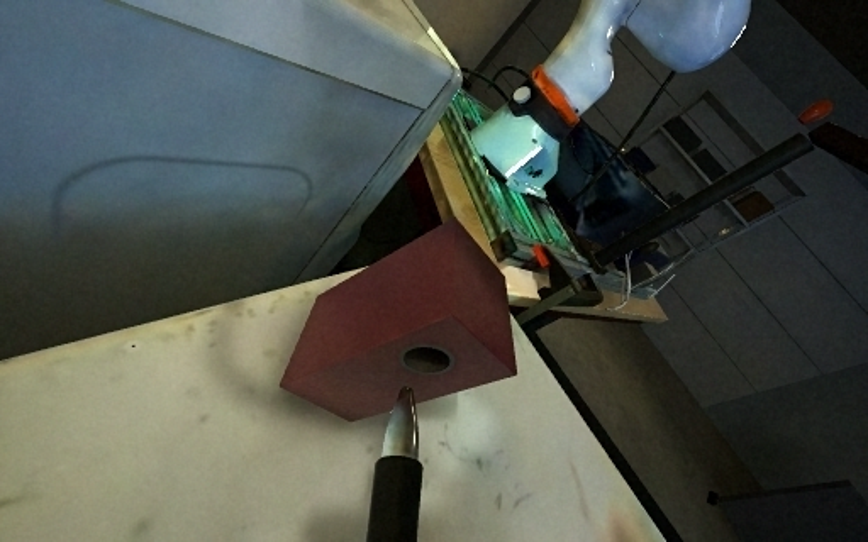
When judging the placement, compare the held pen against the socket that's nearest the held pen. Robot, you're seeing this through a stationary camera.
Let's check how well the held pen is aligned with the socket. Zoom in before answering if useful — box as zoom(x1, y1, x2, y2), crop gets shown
zoom(290, 282, 550, 542)
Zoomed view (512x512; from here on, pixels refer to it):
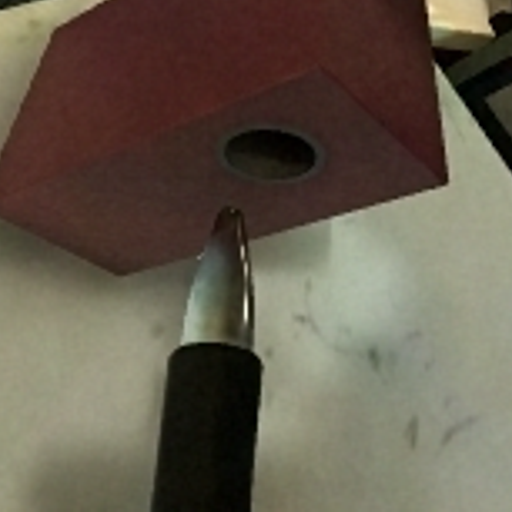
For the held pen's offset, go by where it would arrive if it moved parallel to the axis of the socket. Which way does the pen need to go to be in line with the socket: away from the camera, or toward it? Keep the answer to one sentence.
It needs to go toward the camera.
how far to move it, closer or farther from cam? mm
closer, 1.7 mm
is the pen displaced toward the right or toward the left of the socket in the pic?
toward the left
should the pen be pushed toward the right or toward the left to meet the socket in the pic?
toward the right
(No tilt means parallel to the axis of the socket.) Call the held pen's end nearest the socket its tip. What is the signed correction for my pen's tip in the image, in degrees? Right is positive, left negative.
2°
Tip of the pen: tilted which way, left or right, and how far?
2° to the left
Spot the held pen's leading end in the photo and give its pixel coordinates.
(231, 210)
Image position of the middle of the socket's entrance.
(270, 155)
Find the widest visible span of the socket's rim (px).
93
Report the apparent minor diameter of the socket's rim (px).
49
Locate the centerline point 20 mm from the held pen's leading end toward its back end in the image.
(215, 367)
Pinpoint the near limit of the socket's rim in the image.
(273, 130)
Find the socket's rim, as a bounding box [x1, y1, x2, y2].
[224, 129, 316, 179]
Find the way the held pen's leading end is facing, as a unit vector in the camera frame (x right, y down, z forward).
[0.03, -0.67, 0.74]
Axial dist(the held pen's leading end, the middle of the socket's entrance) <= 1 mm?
No
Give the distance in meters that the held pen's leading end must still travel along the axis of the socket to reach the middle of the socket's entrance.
0.0083 m
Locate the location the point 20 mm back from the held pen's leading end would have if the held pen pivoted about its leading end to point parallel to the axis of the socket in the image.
(209, 368)
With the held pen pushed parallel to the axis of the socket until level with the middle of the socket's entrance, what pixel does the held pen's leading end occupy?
(237, 158)
